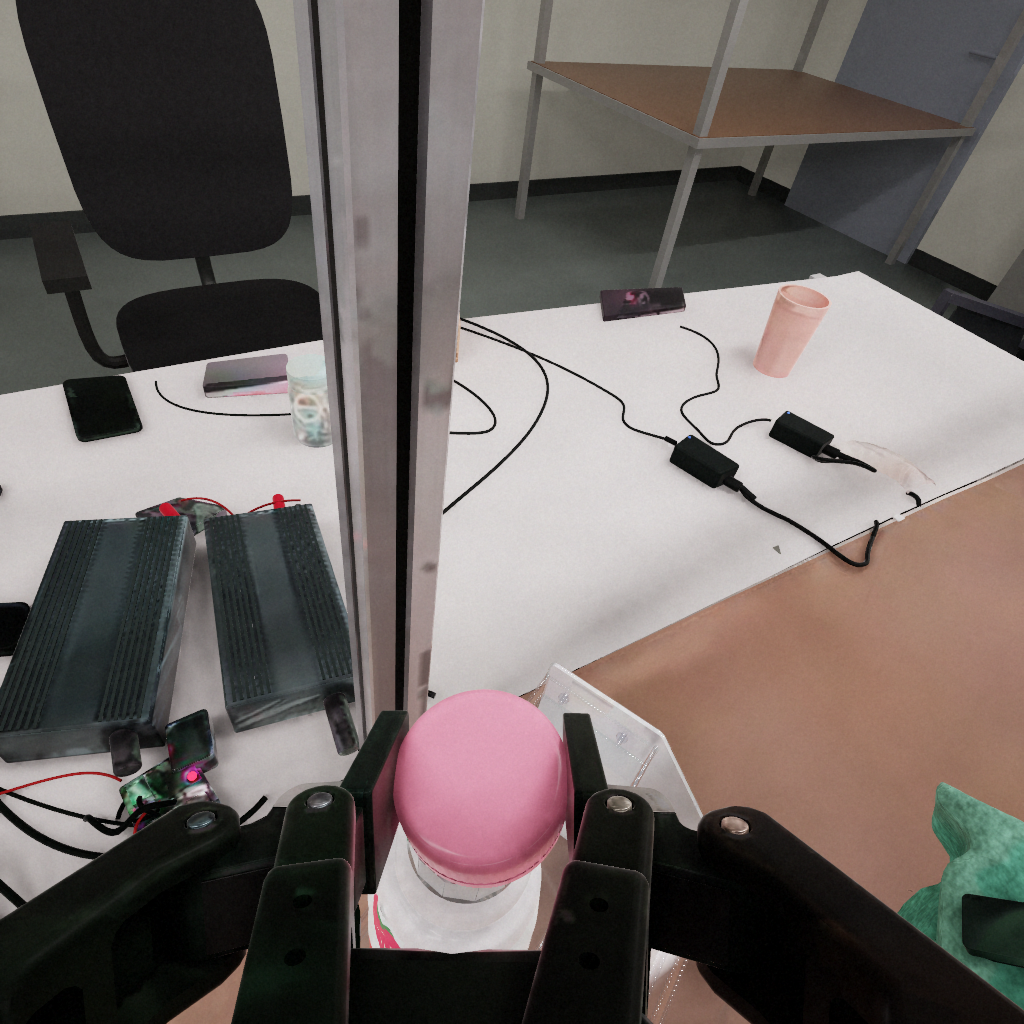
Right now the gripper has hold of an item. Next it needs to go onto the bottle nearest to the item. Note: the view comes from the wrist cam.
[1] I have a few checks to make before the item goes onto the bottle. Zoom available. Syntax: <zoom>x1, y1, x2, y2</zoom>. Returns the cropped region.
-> <zoom>310, 650, 620, 960</zoom>
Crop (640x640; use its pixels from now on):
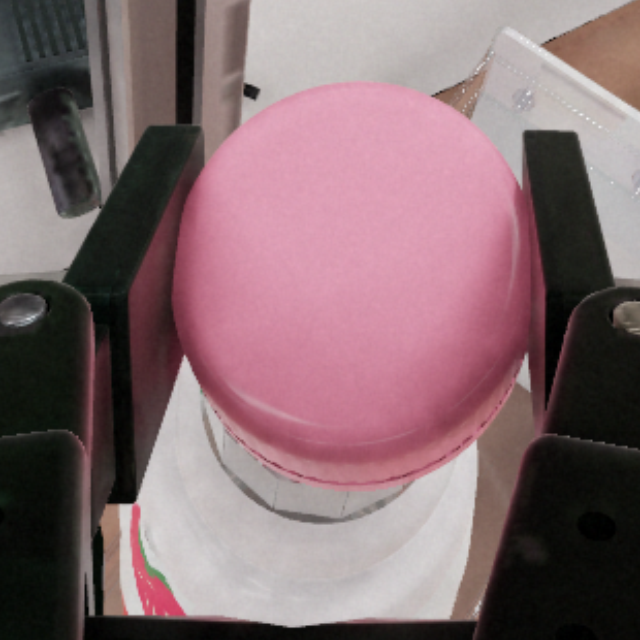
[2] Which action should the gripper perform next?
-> Tilt the item's upper end 6.7 degrees to the right and 6.8 degrees away from the viewer, pivoting on its leading end. Move the item 1.8 mm to the left and 4.0 mm away from the viewer. Then slide it straight on.
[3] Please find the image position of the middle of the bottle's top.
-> x=333, y=346
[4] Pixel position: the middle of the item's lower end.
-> x=360, y=293
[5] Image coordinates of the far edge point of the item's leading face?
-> x=394, y=129
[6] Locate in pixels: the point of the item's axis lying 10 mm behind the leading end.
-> x=355, y=266
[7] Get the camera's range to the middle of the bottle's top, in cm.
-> 19.4 cm
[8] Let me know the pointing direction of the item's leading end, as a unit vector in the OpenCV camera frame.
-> [0.01, 0.64, 0.77]
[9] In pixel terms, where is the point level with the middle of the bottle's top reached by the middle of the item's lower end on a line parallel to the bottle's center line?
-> x=339, y=380
